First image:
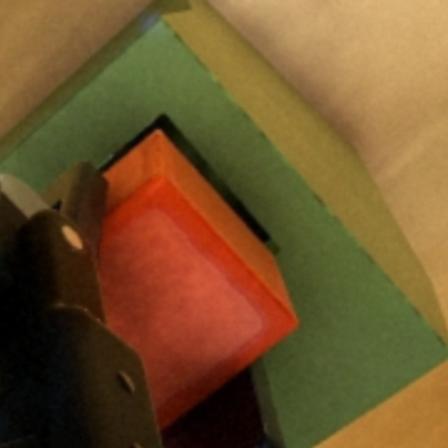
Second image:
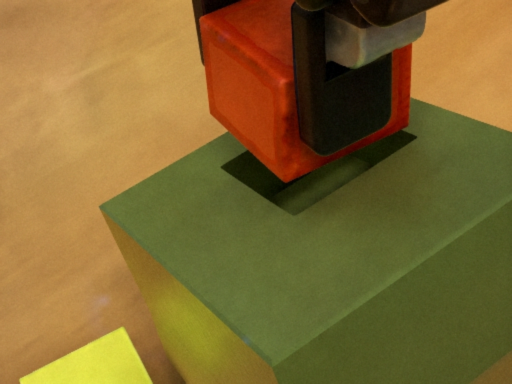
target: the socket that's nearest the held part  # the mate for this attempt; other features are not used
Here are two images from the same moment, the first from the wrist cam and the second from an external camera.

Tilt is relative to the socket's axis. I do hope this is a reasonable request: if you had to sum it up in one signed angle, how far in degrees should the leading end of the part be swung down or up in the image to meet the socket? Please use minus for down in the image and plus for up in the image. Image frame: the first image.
-4.6°
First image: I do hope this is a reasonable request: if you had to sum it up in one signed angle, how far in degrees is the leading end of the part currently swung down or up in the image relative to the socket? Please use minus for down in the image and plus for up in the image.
+4.6°
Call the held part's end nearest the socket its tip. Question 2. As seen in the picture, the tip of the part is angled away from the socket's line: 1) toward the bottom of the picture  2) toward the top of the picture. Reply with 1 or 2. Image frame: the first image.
2
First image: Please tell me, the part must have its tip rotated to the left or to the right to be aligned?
To the right.
